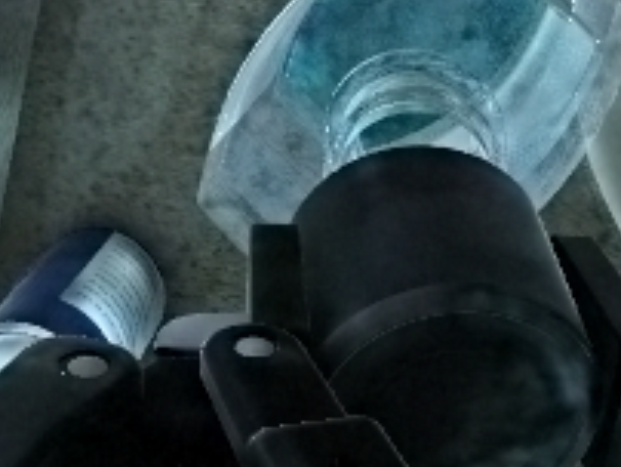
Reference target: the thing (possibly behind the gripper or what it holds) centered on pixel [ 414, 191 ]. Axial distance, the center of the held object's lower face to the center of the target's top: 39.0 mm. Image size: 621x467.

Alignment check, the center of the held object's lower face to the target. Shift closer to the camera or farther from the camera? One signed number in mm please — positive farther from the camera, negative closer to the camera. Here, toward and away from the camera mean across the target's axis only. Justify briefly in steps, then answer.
Leading end at (414, 261), target at (414, 191)
Gap along the axis ≈ 39.0 mm
Pushed straight on, it lands at (415, 192)
Its miss has a component of 1.0 px farther from the camera
Scale that way ≈ 4.94 px/mm
Offset = 1.0 / 4.94 = 0.2 mm
Final answer: -0.2

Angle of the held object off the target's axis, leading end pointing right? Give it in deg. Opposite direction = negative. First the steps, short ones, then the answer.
Leading end at (414, 261)
30 mm back along its center line: (441, 370)
If it were straight, that would be at (412, 338)
The difference has a component of 29.2 px right
At about 7.34 px/mm, that's 29.2 / 7.34 = 4.0 mm
Its back end leans asin(4.0 / 30) = 8° that way, so its leading end points left
Final answer: -8

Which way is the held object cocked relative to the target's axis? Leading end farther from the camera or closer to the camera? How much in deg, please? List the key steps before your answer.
Leading end at (414, 261)
30 mm back along its center line: (441, 370)
If it were straight, that would be at (412, 338)
The difference has a component of 34.6 px farther from the camera
At about 6.64 px/mm, that's 34.6 / 6.64 = 5.2 mm
Its back end leans asin(5.2 / 30) = 10° that way, so its leading end points closer to the camera
Final answer: closer, 10°

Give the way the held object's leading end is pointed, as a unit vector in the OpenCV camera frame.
[0.03, -0.38, 0.92]
